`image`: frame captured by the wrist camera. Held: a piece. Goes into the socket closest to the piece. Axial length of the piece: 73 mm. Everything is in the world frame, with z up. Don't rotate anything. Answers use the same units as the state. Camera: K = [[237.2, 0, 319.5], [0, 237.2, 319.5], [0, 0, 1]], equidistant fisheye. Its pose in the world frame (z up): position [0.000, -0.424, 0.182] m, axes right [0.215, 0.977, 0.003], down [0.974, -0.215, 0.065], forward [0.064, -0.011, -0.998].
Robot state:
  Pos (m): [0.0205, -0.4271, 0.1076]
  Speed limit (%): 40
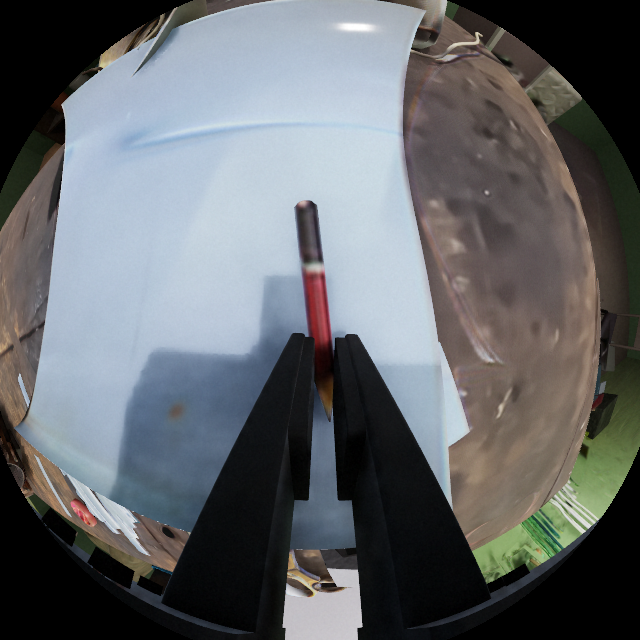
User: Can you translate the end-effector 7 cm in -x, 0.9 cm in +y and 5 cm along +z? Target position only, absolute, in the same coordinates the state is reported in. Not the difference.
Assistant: [-0.0495, -0.4181, 0.1576]
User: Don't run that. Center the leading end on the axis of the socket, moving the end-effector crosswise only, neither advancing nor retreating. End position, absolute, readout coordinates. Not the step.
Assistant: [0.0205, -0.4330, 0.1103]
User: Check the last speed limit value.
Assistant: 40%
